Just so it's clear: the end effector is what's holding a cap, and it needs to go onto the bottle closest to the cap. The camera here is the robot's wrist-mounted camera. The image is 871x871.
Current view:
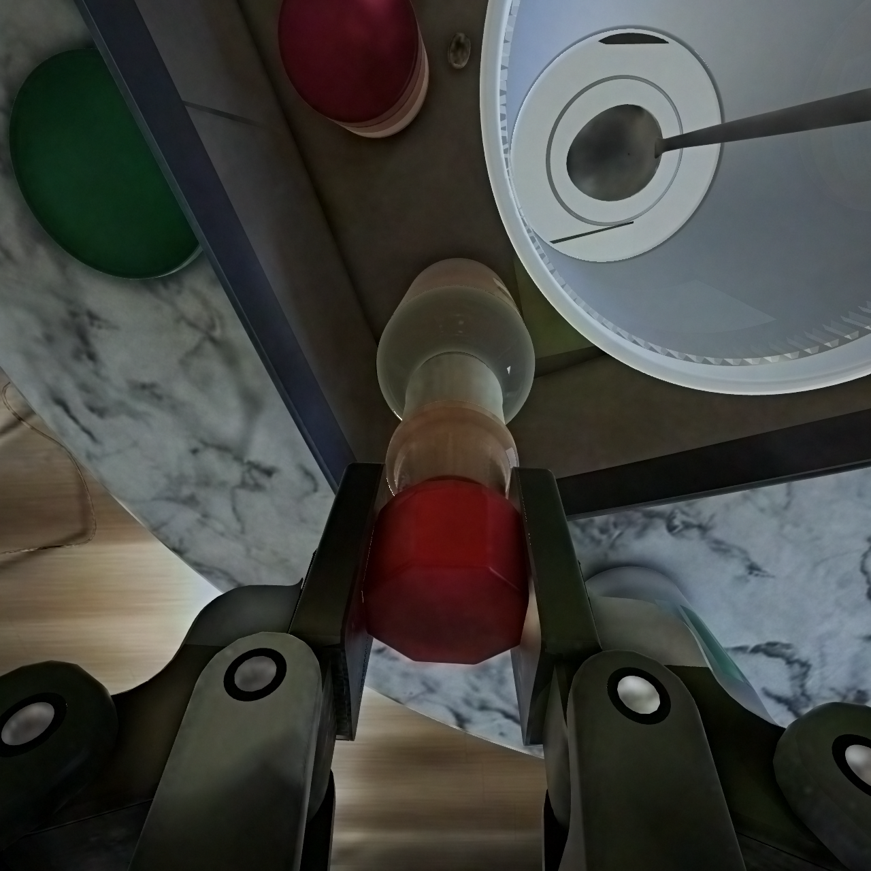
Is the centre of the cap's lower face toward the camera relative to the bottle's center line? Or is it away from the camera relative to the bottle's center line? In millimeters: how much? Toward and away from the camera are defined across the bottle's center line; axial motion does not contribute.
0 mm
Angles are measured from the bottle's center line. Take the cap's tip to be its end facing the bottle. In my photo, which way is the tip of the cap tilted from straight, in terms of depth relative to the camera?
Toward the camera
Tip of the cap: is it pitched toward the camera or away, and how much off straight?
Toward, 13.1°
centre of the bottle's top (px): (449, 522)
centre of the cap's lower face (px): (450, 535)
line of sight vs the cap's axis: 48.1 degrees
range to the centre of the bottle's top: 8.8 cm
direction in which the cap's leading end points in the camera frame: [0.05, -0.61, 0.79]
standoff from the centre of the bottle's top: 4 mm
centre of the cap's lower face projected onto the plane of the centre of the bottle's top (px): (450, 522)
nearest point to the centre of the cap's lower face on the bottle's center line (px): (449, 535)
